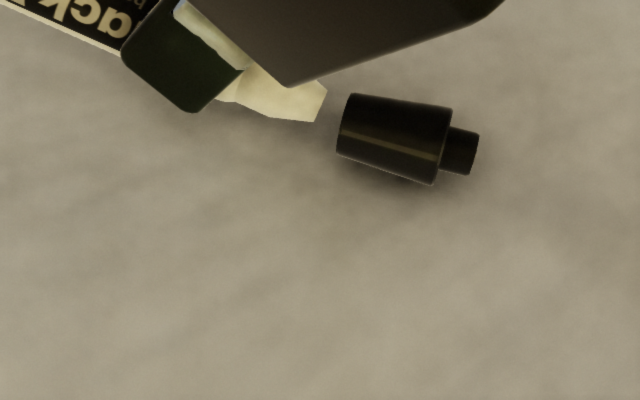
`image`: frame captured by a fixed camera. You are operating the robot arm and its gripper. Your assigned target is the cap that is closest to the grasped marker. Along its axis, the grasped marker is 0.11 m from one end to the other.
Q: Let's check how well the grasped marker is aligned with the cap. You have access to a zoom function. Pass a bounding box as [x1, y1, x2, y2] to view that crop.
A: [220, 30, 370, 180]
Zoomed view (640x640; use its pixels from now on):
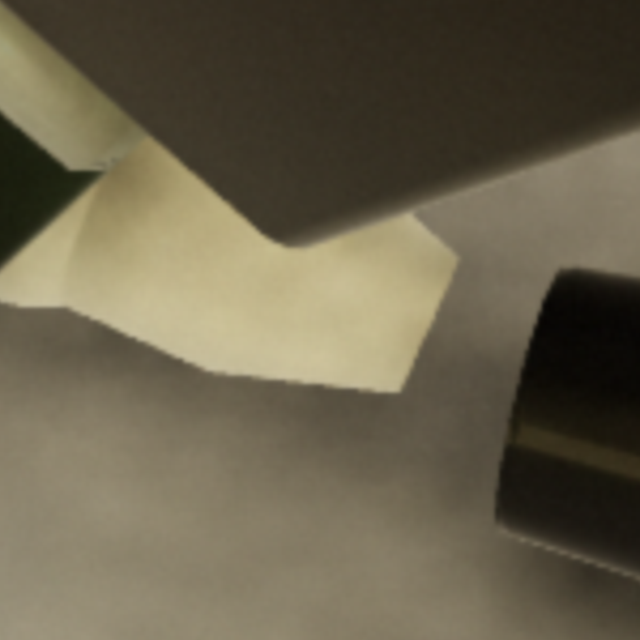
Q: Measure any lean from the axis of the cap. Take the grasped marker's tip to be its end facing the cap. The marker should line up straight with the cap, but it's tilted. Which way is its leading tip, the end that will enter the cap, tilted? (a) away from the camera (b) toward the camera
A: a
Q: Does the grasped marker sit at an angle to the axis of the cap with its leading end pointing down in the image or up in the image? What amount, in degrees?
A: 11 deg down
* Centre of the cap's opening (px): (537, 400)
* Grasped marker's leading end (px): (429, 326)
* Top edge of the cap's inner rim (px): (569, 269)
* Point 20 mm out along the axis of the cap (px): (188, 314)
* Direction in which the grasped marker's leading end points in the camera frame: [0.91, 0.41, 0.05]
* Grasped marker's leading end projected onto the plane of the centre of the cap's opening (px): (549, 355)
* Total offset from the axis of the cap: 2.5 mm
